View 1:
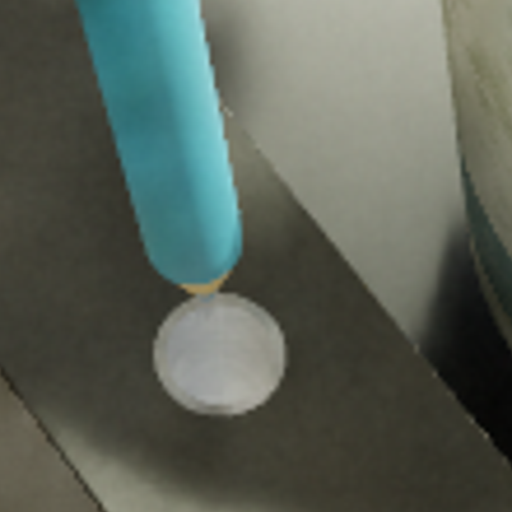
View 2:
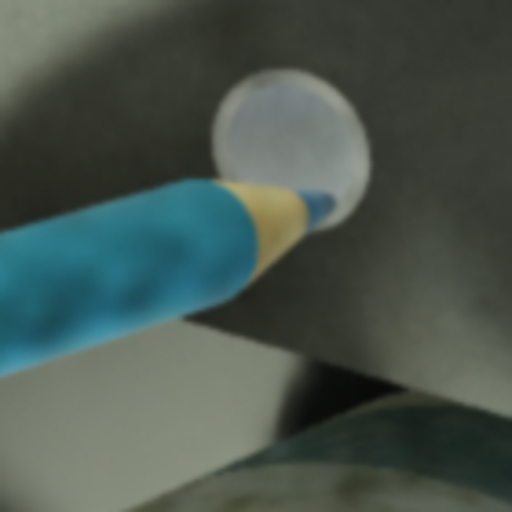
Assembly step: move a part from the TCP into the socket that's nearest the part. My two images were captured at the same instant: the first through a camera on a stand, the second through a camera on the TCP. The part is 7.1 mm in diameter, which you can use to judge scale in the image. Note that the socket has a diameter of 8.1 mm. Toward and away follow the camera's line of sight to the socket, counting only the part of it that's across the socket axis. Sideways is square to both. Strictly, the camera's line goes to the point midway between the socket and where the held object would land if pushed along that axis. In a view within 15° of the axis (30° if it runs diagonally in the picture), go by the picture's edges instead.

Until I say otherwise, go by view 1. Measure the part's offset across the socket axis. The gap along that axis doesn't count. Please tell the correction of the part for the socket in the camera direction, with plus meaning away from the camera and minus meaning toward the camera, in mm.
-4 mm

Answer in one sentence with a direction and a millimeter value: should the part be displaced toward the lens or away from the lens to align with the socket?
It should be displaced 4 mm toward the lens.

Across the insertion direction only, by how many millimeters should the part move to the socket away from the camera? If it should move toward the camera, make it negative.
-4 mm

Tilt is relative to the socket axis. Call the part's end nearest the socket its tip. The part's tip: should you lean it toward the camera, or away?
toward

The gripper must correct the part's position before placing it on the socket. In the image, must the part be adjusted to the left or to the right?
To the right

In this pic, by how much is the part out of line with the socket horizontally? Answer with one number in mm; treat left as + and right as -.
+1 mm

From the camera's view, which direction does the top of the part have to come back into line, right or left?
Right
